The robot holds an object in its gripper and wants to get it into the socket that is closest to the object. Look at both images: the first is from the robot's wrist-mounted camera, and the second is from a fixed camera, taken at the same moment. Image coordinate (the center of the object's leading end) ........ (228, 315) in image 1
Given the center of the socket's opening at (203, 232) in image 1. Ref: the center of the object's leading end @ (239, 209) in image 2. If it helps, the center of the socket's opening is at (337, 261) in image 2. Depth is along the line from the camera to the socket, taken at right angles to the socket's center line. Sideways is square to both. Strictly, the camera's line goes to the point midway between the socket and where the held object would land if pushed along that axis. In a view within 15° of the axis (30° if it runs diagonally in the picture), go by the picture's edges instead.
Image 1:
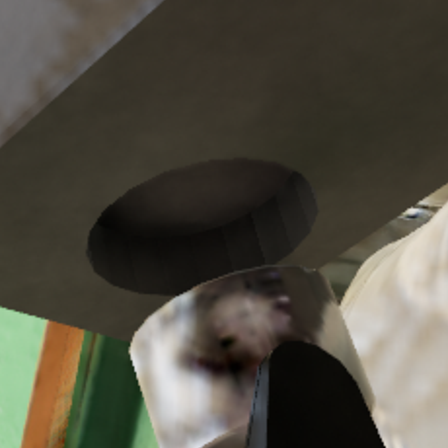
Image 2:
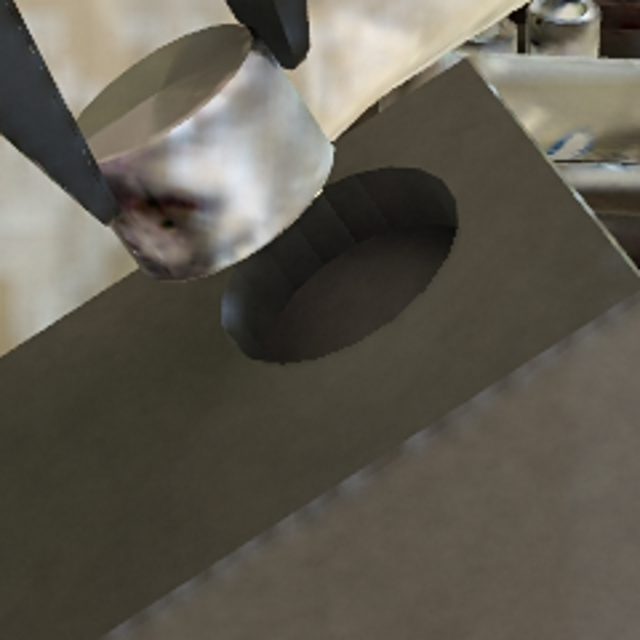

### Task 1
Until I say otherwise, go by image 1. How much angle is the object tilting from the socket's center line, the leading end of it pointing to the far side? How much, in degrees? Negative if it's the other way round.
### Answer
-6

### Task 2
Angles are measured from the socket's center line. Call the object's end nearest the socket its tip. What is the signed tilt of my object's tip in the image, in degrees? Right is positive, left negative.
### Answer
-5°

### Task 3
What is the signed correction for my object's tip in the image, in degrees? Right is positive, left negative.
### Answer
5°

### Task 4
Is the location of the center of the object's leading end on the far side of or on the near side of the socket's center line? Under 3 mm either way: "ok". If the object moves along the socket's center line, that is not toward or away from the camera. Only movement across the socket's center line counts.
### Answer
near side
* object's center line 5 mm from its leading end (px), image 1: (247, 366)
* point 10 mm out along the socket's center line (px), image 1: (227, 321)
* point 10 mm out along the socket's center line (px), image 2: (280, 179)
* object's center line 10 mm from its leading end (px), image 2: (171, 113)
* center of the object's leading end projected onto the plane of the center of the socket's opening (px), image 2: (314, 314)
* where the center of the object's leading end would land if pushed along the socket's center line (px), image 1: (197, 197)
